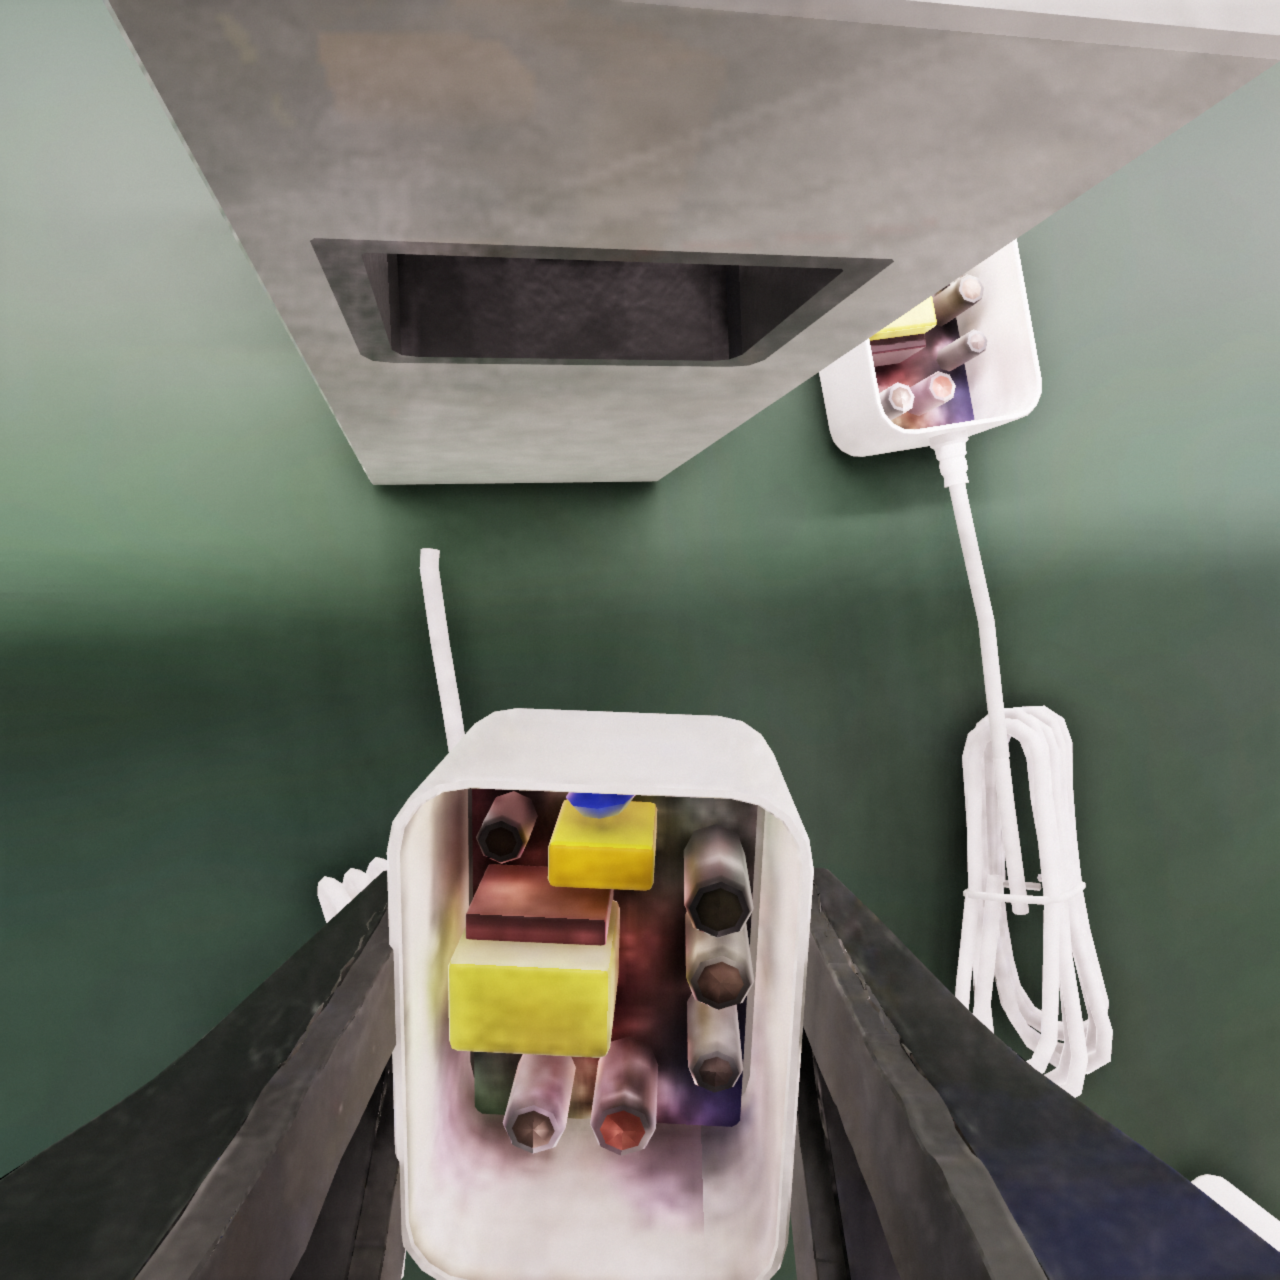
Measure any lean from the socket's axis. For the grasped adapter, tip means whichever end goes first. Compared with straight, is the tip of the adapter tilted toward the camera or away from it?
The tip is tilted 10° toward the camera.

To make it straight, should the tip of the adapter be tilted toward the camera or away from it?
The tip should be tilted 10° away from the camera.

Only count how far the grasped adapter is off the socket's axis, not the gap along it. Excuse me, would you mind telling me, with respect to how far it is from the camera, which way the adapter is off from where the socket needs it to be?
Too far from the camera

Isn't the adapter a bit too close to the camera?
No

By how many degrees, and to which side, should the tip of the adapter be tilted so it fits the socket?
4° to the left
